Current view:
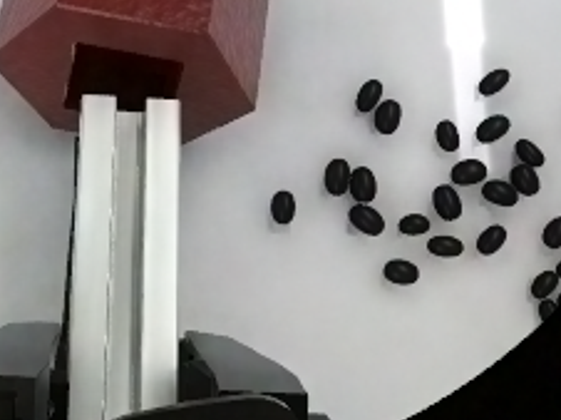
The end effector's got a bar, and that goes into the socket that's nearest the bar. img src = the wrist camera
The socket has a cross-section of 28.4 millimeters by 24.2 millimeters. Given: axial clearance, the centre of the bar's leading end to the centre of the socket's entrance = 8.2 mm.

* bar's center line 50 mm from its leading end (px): [117, 356]
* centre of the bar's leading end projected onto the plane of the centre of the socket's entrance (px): [131, 89]
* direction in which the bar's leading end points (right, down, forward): [0.04, -0.90, 0.42]
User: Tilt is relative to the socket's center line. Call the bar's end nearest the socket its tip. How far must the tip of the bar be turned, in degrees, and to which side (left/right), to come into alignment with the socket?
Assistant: 8 degrees, right
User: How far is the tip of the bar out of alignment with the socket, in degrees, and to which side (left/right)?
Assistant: 8 degrees, left
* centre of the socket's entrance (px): [120, 86]
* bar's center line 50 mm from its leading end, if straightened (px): [80, 351]
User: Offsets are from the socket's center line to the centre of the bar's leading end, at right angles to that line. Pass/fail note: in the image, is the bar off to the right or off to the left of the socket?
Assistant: Off to the right
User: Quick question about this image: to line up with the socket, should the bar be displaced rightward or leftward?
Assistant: It should be displaced leftward.
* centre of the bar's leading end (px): [124, 122]
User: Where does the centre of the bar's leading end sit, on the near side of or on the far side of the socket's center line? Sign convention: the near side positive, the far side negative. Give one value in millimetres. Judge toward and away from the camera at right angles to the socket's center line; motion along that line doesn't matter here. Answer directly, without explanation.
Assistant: -0.2
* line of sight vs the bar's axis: 62°
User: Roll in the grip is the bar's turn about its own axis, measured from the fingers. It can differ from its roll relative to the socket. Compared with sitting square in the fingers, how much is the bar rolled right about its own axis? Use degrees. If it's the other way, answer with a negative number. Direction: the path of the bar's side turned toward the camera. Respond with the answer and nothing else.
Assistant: 2
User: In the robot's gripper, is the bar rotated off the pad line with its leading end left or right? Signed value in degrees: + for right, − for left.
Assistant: 0
